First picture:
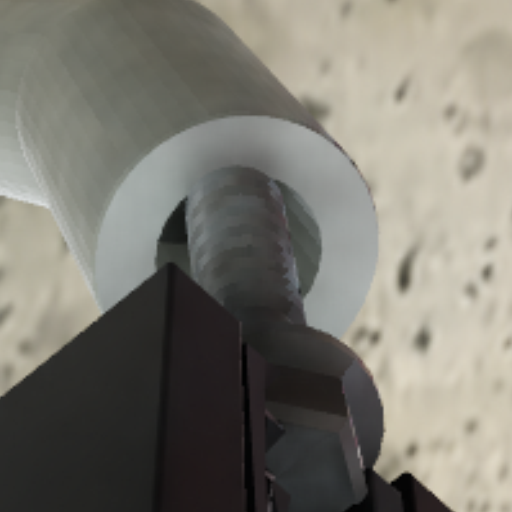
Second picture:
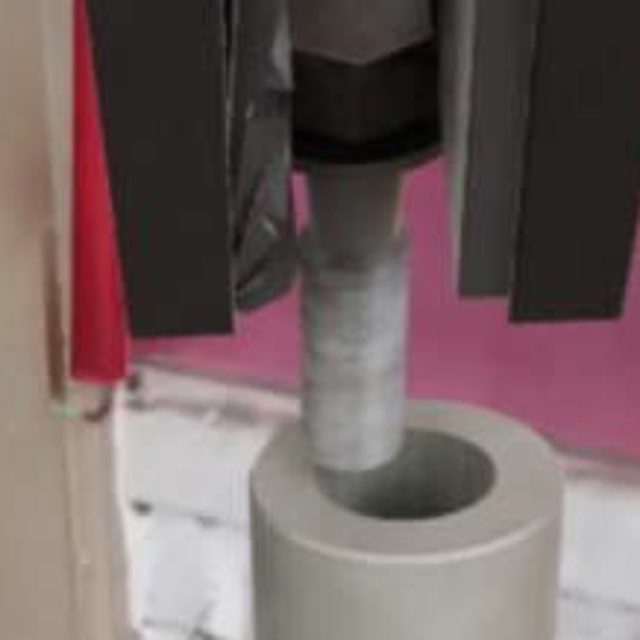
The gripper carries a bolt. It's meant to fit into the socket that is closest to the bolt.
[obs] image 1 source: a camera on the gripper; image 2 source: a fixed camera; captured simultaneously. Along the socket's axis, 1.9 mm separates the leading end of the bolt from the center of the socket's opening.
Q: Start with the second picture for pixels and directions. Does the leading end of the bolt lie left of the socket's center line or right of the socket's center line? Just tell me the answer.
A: left
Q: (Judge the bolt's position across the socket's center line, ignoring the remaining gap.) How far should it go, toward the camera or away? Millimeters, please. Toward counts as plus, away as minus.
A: +2.4 mm
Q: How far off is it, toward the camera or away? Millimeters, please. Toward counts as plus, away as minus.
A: -2.4 mm
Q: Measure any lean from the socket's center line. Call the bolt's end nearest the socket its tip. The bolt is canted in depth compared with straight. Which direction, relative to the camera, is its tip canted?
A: Away from the camera
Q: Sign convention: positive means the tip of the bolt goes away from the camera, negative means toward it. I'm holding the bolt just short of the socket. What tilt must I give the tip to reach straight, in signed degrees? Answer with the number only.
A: -13
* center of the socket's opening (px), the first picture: (239, 255)
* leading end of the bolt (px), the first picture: (234, 209)
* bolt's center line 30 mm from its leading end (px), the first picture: (266, 422)
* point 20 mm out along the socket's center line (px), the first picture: (304, 349)
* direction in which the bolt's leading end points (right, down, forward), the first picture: [-0.12, -0.40, 0.91]
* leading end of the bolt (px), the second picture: (352, 436)
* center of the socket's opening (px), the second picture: (404, 473)
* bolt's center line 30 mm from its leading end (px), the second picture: (355, 109)
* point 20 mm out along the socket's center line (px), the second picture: (407, 232)
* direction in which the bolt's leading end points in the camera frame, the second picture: [0.14, 0.67, 0.73]
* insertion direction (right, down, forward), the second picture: [0.12, 0.82, 0.56]
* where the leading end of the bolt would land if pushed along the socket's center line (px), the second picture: (352, 457)
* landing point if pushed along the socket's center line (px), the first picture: (229, 202)
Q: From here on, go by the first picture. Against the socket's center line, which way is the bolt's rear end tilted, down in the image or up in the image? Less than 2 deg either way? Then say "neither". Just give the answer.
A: down
